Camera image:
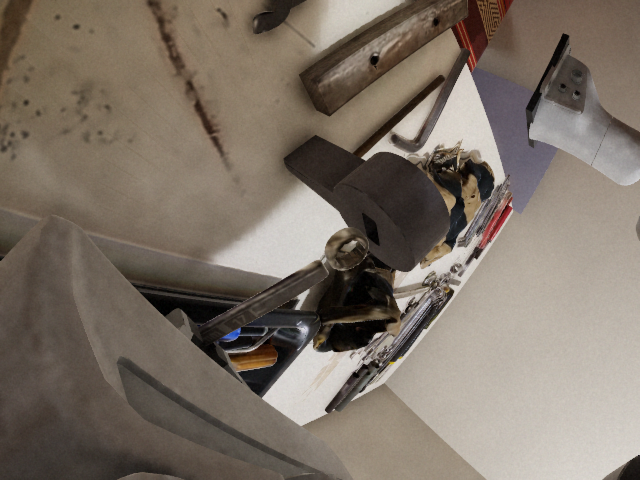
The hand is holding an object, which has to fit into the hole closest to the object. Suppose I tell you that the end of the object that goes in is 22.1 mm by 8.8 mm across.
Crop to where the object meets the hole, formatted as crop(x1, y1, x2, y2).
crop(200, 190, 420, 410)
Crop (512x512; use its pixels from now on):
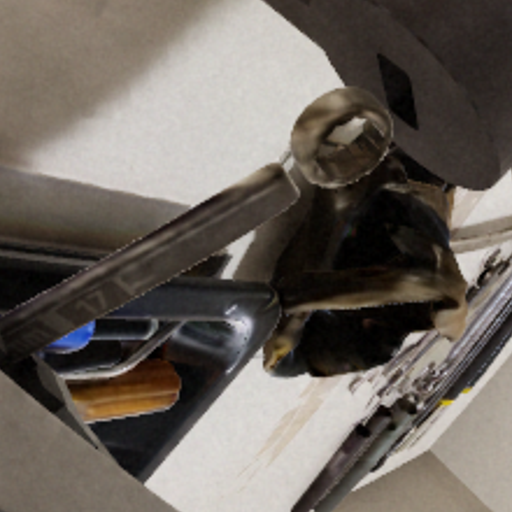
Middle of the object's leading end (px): [385, 110]
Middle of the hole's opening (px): [398, 93]
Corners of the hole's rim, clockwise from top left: [375, 49], [409, 75], [419, 134], [388, 109]
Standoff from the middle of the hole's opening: 6.7 mm
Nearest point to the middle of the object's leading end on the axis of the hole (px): [377, 112]
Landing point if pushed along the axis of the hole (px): [407, 90]
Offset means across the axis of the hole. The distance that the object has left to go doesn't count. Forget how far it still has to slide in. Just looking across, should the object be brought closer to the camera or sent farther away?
farther away
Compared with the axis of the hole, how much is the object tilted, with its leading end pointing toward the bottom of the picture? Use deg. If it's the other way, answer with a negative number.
+10
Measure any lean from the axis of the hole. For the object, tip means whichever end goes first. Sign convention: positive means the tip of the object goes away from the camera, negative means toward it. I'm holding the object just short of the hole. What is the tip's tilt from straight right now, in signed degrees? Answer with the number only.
-8
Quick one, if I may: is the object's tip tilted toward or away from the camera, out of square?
Toward
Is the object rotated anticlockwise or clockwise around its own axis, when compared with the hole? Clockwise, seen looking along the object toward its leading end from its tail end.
Anticlockwise
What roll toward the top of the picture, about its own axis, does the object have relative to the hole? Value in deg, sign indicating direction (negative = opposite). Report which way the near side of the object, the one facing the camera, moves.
+10
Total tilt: 13 degrees
